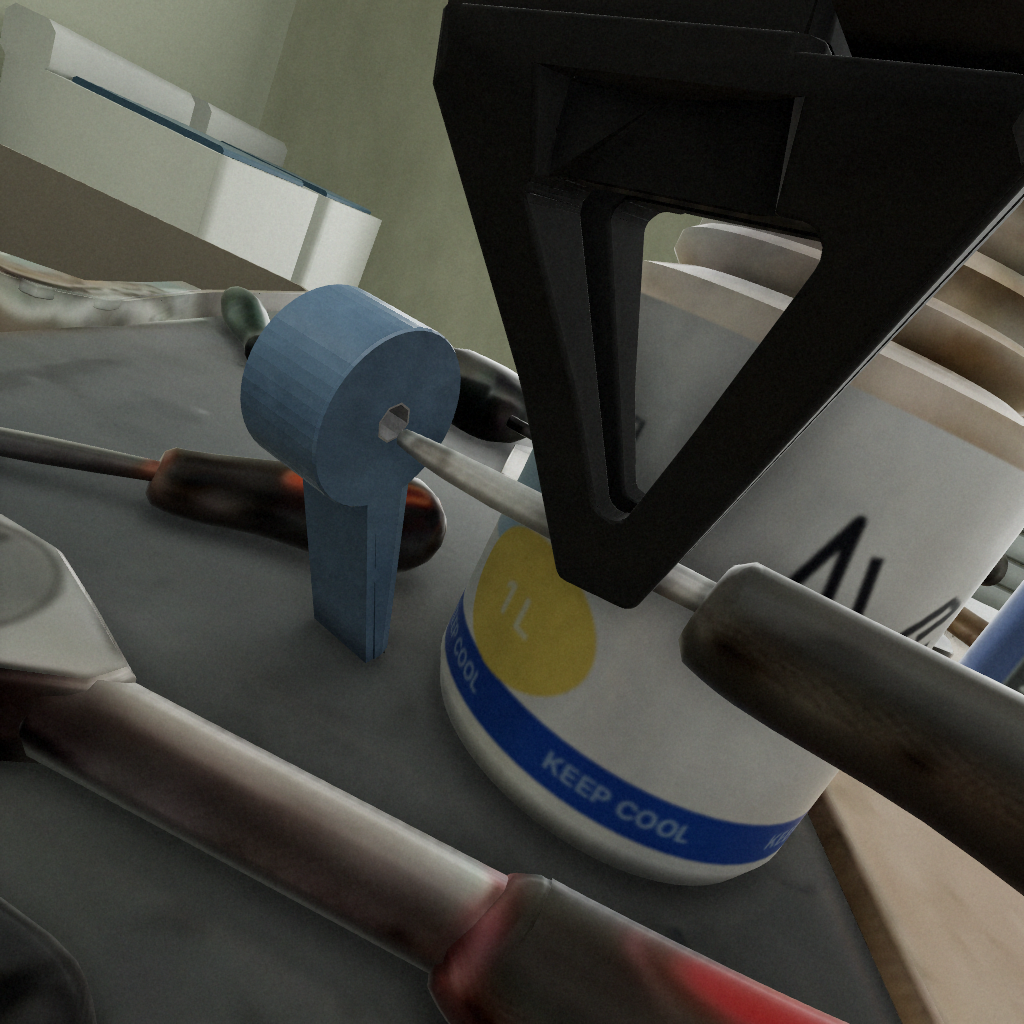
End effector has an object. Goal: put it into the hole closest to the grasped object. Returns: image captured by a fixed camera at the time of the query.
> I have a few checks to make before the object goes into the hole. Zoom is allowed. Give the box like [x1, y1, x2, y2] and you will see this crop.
[310, 370, 480, 540]
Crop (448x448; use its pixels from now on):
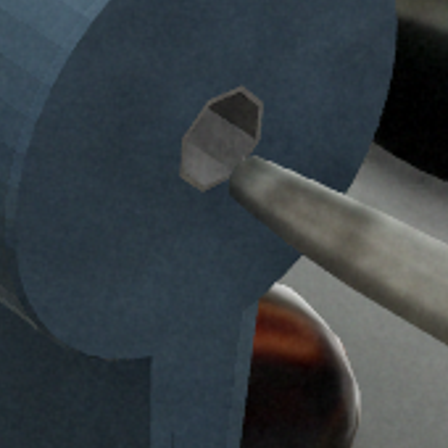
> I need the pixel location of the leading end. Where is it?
[240, 175]
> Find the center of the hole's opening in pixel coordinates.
[222, 139]
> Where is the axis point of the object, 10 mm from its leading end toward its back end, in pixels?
[343, 235]
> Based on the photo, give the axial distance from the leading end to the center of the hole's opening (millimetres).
3.6
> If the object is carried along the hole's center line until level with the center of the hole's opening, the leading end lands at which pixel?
[206, 152]
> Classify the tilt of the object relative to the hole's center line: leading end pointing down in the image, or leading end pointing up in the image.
down
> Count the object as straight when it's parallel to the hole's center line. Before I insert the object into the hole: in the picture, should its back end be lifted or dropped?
Dropped
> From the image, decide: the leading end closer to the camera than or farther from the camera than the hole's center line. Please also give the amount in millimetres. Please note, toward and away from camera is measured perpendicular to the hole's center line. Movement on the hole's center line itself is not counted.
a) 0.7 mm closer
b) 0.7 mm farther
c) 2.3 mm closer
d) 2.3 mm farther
a
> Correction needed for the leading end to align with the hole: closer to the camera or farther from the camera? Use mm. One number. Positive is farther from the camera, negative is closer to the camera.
0.7
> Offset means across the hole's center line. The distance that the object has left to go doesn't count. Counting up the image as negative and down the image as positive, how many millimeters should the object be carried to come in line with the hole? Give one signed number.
-1.5 mm
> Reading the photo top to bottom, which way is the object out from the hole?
Toward the bottom
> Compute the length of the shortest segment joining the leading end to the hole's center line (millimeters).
1.6
